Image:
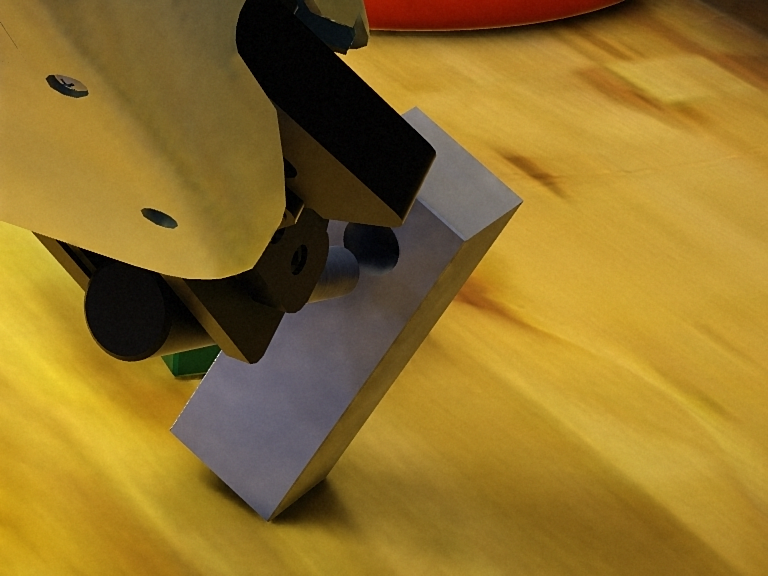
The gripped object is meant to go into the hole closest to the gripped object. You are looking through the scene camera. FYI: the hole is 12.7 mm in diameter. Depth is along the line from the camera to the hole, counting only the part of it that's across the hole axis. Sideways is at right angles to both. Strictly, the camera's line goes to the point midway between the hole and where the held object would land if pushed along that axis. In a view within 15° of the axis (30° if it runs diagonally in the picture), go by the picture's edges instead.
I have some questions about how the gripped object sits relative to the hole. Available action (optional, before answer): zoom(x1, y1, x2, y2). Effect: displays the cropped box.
zoom(290, 190, 460, 360)
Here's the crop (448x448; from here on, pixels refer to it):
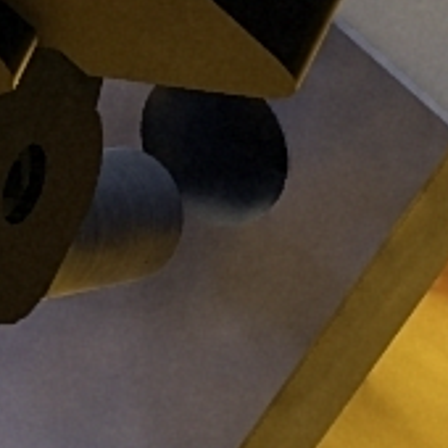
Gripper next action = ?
Swing the gripped object's back end 11° down in the image and 11° away from the camera, pivoting on its leading end. Move the gripped object 3.6 mm towards the camera. Then push it straight in.
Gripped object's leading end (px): (133, 212)
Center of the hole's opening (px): (213, 146)
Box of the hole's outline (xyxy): [140, 65, 287, 226]
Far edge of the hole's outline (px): (157, 183)
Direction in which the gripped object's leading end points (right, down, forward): [0.46, -0.09, 0.88]
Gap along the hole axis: 8.0 mm
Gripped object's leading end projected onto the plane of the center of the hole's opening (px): (188, 176)
